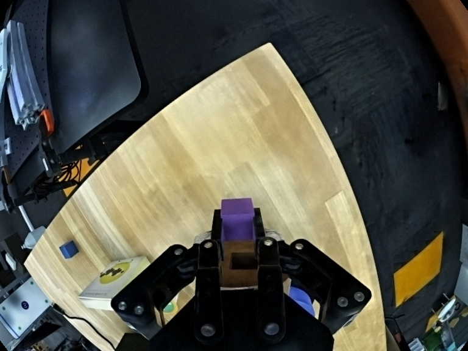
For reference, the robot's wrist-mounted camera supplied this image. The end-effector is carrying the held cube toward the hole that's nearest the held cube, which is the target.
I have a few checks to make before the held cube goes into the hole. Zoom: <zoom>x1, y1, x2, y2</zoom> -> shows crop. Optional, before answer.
<zoom>180, 190, 290, 300</zoom>
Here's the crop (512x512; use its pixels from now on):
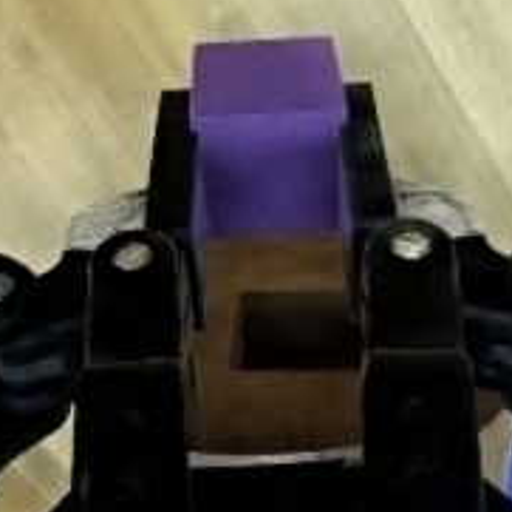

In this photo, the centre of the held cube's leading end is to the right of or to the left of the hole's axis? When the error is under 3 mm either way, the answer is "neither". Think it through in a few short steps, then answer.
Leading end at [272, 192], hole at [300, 328]
Gap along the axis ≈ 35.3 mm
Pushed straight in, it lands at [278, 341]
Its miss has a component of 22.8 px left
Scale that way ≈ 4.91 px/mm
Offset = 22.8 / 4.91 = 4.6 mm
So: left

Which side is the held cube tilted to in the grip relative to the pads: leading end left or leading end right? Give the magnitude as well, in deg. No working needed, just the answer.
0°

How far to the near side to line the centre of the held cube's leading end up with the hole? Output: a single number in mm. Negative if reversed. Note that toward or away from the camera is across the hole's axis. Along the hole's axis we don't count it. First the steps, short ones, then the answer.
Leading end at [272, 192], hole at [300, 328]
Gap along the axis ≈ 35.3 mm
Pushed straight in, it lands at [278, 341]
Its miss has a component of 11.8 px to the near side
Scale that way ≈ 2.92 px/mm
Offset = 11.8 / 2.92 = 4.0 mm
So: -4.0

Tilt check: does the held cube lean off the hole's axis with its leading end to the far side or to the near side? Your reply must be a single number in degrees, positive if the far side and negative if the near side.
9

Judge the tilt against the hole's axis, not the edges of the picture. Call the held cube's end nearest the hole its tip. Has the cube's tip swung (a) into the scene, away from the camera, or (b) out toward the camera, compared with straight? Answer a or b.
a

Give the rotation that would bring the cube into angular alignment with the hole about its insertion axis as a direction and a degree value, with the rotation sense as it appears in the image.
clockwise 5 deg
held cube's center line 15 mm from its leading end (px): [268, 125]
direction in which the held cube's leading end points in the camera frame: [0.05, 0.93, 0.37]
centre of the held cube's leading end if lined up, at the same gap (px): [296, 180]
